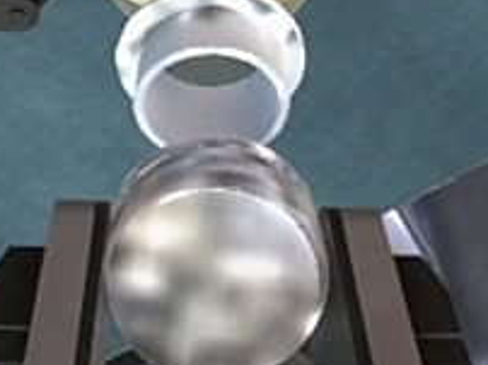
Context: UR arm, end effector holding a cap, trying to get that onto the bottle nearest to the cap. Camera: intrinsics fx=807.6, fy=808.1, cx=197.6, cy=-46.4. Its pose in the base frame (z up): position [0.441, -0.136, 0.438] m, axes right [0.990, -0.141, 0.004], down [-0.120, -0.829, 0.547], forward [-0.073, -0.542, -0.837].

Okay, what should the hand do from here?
Tilt the cap's tail end 24° farther from the camera, pivoting on its leading end. Then guide it straight on.
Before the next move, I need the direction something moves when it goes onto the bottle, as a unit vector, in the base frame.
[0.00, 0.00, -1.00]
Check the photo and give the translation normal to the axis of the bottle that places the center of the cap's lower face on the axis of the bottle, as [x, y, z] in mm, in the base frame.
[0.2, -0.3, 0.0]
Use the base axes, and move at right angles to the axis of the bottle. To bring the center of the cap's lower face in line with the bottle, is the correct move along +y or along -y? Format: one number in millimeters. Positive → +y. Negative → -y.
-0.3
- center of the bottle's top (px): [211, 108]
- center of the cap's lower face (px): [213, 233]
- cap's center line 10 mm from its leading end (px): [216, 274]
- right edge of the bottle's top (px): [290, 106]
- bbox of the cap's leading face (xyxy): [108, 133, 317, 329]
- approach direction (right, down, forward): [0.00, -0.55, 0.84]
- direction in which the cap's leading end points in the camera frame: [-0.02, -0.16, 0.99]
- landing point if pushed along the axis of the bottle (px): [210, 106]
